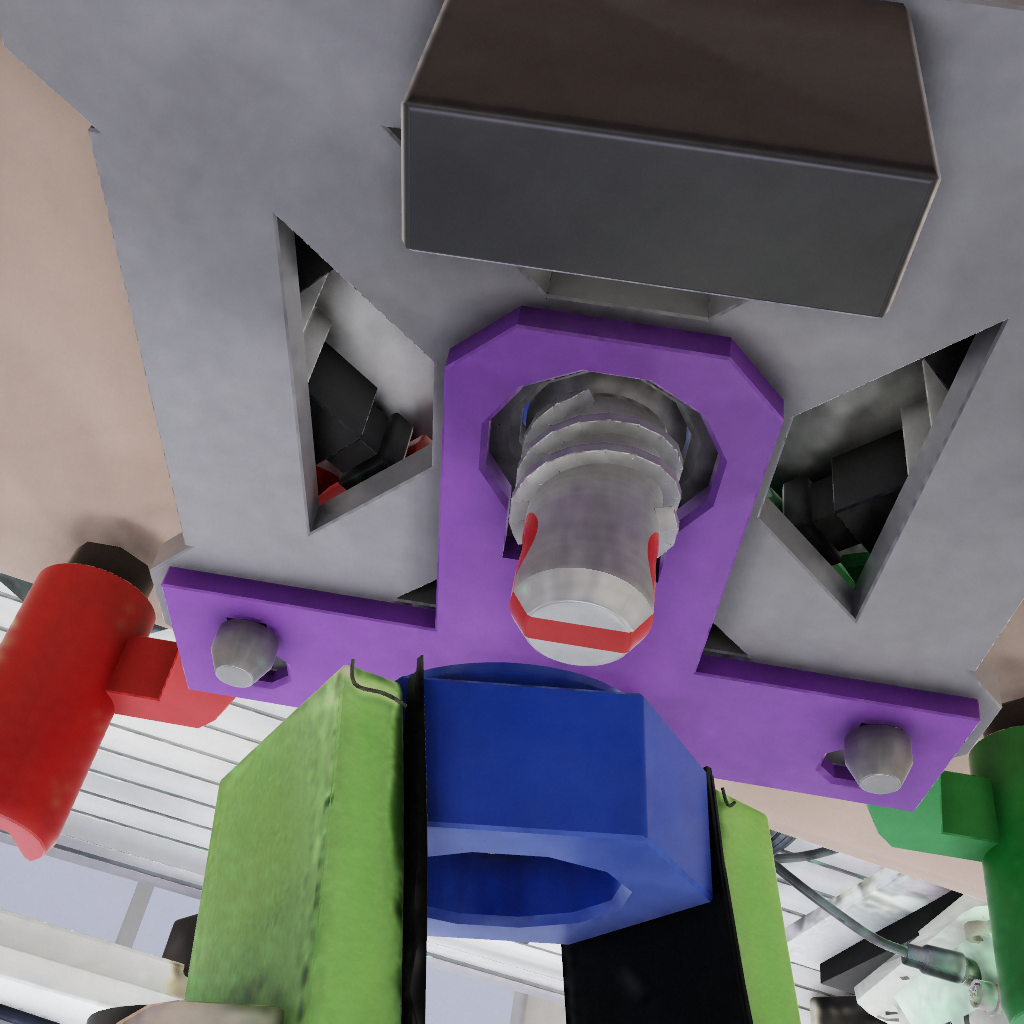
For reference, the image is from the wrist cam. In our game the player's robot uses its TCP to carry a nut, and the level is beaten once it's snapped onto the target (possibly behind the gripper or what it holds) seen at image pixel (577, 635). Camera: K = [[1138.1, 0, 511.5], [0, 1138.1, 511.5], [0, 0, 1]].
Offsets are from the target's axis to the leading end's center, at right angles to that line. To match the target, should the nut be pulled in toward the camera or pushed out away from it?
Pushed out

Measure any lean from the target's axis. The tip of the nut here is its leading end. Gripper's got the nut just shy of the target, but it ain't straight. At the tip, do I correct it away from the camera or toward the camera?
Away

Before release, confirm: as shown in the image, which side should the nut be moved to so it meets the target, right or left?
Right

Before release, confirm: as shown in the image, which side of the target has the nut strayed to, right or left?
Left

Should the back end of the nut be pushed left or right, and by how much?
Left, 7°

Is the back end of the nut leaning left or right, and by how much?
Right, 7°

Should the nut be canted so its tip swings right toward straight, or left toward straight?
Right
